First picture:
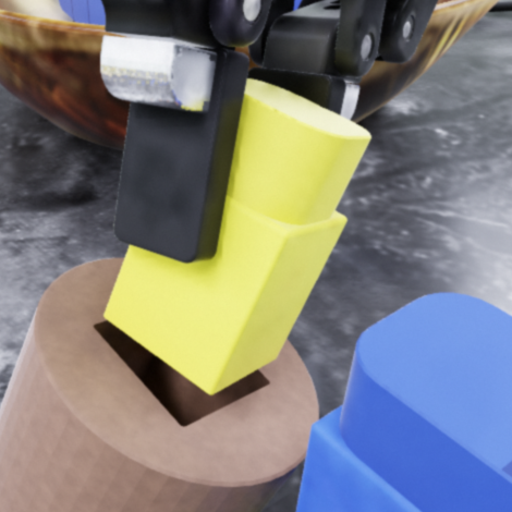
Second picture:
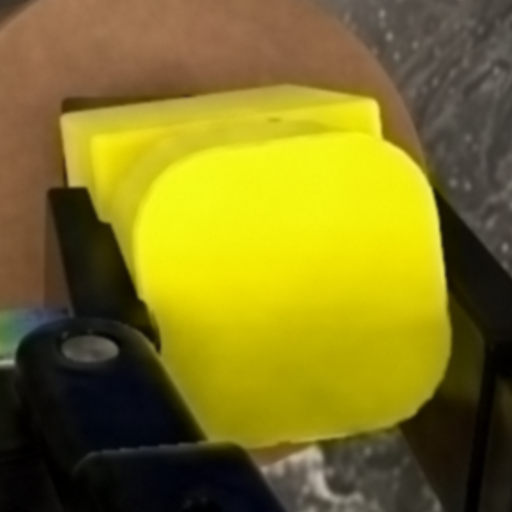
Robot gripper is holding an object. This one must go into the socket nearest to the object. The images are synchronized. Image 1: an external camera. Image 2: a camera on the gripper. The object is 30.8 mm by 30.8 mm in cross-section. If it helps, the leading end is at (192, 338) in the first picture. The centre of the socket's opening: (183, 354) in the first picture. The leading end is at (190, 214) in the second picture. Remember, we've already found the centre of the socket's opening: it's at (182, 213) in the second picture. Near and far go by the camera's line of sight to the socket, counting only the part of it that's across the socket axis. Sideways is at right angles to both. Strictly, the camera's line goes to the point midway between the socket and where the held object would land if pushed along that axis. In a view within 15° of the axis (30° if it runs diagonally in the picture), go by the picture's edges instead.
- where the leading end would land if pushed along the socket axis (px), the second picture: (180, 215)
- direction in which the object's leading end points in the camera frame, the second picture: [0.00, -0.05, 1.00]
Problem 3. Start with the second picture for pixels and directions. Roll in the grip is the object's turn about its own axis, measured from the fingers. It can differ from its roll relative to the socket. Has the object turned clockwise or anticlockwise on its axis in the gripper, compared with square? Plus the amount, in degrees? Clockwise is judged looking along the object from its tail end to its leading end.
anticlockwise, 7°
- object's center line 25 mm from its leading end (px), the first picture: (234, 243)
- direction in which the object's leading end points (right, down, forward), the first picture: [-0.34, 0.83, 0.44]
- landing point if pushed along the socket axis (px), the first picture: (183, 353)
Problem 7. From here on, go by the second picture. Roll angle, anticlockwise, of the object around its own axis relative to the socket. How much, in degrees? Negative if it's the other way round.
6
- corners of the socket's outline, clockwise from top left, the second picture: (61, 97), (290, 93), (302, 329), (69, 337)
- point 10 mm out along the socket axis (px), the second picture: (203, 211)
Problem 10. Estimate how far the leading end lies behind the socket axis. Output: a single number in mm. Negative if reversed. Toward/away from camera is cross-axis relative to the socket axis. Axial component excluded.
-0.3
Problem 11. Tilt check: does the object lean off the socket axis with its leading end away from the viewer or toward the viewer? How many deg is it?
away, 7°
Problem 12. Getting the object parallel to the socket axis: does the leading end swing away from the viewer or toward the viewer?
toward
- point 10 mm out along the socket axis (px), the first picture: (201, 324)
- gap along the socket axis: 5.1 mm
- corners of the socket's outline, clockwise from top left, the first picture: (91, 325), (185, 295), (271, 383), (182, 427)
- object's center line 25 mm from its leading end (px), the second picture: (228, 243)
